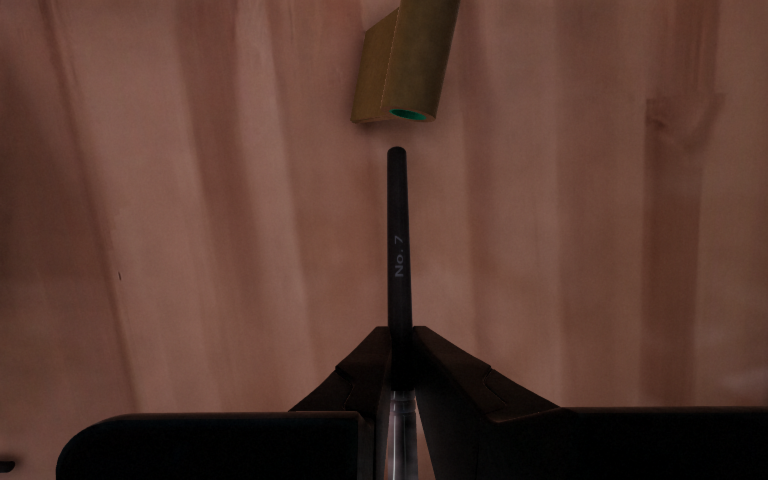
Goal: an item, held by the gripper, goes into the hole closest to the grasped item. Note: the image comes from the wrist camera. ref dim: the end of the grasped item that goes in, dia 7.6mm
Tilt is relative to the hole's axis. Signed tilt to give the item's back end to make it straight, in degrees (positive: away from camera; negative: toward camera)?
+26°
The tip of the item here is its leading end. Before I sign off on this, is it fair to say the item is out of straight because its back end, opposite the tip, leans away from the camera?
No
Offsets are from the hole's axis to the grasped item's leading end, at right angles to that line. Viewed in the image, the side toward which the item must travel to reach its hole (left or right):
Right
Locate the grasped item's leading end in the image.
(396, 148)
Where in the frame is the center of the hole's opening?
(407, 114)
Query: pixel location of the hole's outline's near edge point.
(408, 110)
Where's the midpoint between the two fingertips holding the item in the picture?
(399, 344)
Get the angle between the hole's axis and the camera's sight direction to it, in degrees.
78°
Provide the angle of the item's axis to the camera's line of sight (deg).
58°
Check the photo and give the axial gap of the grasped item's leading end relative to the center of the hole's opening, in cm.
1.23 cm
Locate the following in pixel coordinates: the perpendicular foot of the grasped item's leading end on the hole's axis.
(400, 149)
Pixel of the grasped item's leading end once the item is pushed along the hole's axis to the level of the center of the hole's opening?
(403, 114)
